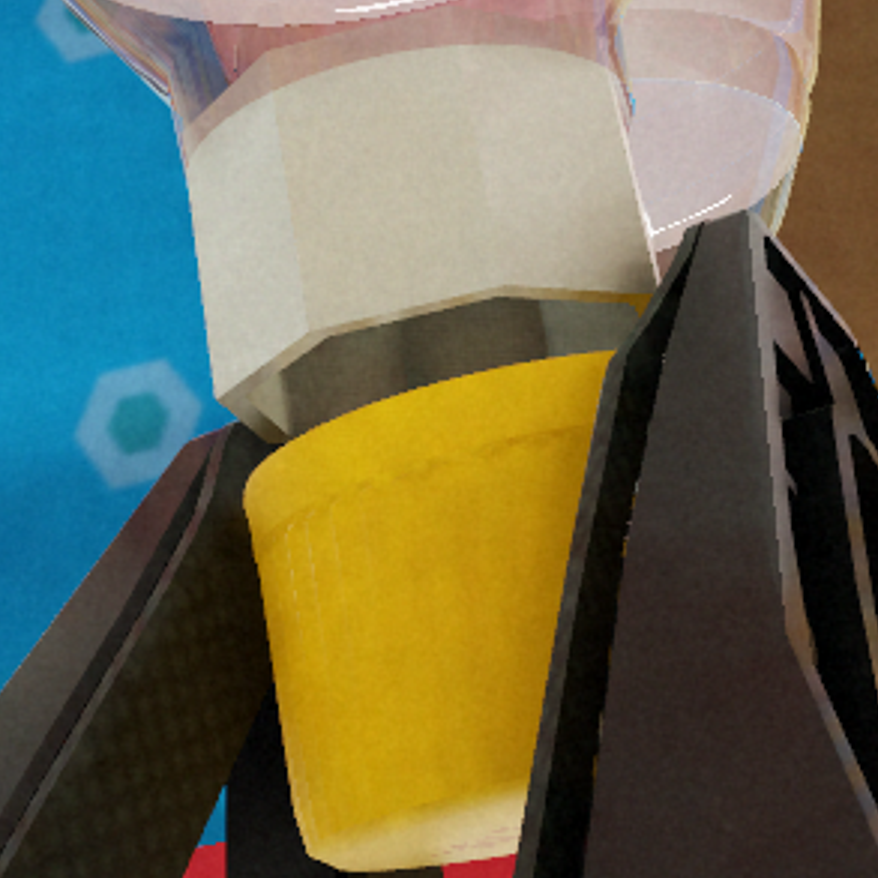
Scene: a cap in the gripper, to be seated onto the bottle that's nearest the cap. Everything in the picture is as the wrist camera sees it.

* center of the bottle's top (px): [454, 372]
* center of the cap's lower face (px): [529, 451]
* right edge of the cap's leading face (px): [810, 396]
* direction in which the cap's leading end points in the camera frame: [-0.18, -0.88, 0.44]
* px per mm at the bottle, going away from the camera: 5.5
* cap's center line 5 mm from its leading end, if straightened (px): [547, 541]
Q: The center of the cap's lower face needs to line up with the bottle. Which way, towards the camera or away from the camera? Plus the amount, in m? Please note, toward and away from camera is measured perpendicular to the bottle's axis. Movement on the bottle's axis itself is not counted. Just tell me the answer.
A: 0.0025 m towards
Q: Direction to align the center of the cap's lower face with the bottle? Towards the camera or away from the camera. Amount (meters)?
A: 0.0025 m towards
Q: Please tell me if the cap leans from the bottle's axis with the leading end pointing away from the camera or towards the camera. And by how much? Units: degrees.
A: 1 deg away
